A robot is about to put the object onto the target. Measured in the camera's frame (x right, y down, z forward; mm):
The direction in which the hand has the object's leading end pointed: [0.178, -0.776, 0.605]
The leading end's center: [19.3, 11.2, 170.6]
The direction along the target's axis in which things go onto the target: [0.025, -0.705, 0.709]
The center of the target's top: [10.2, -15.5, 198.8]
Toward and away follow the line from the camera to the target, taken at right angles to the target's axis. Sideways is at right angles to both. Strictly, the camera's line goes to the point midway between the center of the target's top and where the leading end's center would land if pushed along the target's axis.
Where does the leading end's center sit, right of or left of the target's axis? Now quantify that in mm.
10.1 mm right
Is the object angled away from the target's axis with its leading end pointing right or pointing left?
Right
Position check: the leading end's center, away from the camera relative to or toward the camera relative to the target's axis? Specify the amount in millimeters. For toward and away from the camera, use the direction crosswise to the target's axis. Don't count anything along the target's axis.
0.1 mm toward
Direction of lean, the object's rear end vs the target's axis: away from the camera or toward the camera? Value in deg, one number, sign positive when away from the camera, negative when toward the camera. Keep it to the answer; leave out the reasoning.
+6.4
